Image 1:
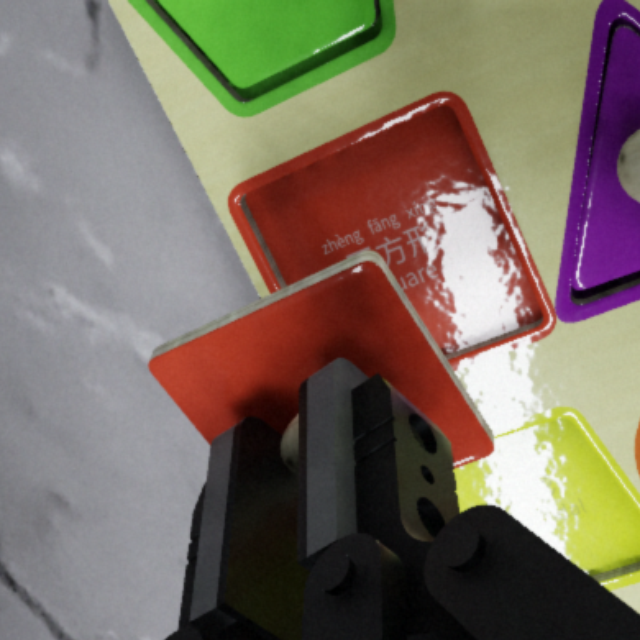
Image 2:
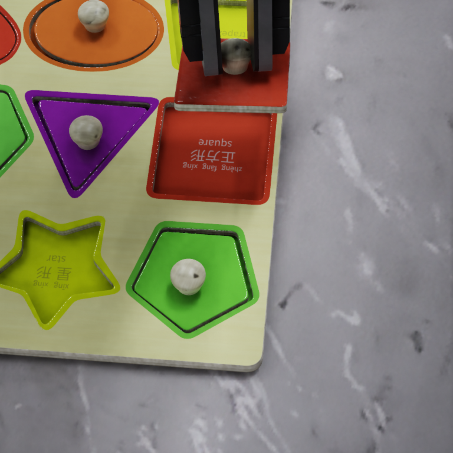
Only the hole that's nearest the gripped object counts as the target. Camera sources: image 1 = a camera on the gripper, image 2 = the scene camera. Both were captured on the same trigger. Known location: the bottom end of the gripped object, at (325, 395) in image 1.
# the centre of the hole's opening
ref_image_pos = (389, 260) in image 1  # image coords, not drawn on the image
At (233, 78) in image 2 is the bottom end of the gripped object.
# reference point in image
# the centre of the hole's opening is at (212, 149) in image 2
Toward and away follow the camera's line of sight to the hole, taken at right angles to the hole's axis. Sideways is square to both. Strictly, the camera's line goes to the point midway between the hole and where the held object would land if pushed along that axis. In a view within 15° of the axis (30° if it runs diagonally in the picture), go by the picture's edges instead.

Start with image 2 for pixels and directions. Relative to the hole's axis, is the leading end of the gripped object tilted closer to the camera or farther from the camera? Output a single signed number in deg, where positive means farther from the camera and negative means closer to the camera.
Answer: -16
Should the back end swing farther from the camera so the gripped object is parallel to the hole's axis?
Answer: No
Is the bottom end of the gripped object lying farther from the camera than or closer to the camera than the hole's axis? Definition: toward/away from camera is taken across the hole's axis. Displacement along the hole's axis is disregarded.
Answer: Farther
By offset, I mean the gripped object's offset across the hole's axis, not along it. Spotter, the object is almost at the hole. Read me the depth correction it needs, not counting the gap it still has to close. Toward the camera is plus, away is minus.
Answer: +7.7 mm
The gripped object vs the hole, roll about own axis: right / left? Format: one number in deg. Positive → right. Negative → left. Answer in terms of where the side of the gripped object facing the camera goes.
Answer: 2
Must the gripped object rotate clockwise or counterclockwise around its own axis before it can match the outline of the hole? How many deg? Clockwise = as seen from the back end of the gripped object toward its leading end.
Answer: Clockwise, 2 degrees
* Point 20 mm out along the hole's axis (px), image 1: (368, 295)
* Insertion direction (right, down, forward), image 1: [0.22, -0.39, 0.89]
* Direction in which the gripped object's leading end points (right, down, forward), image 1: [0.07, -0.61, 0.79]
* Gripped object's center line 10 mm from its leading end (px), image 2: (233, 56)
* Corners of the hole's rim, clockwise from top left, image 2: (164, 101), (272, 107), (263, 200), (151, 193)
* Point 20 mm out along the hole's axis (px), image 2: (210, 121)
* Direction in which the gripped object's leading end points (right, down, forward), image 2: [0.02, 0.72, 0.69]
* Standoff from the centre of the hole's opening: 36.6 mm
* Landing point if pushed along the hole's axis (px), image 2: (236, 132)
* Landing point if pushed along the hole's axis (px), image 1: (369, 319)
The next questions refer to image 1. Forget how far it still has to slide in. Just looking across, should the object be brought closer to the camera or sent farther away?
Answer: closer
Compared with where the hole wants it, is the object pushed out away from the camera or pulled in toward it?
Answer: Pushed out
